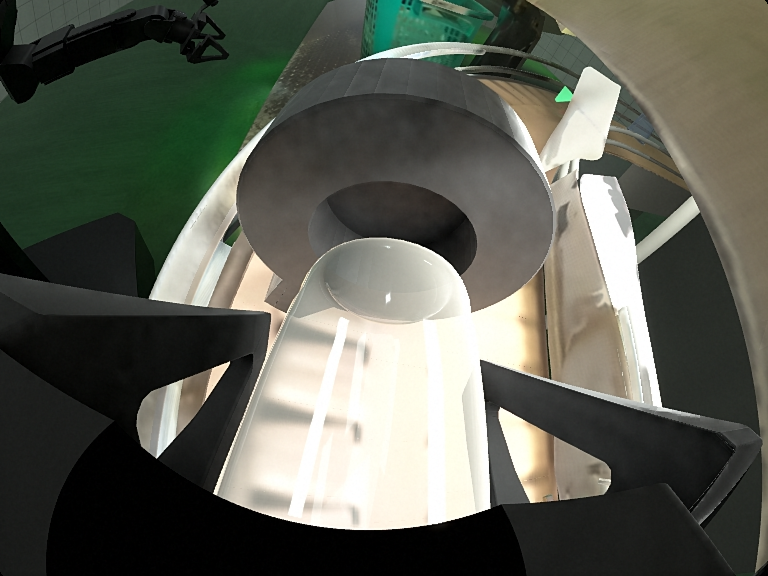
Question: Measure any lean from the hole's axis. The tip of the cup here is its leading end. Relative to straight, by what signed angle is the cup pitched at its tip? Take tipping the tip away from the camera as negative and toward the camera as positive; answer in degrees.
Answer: -4.8°

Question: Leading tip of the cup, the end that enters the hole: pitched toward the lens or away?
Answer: Away

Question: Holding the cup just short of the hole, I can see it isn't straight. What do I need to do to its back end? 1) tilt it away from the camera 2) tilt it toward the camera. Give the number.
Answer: 1
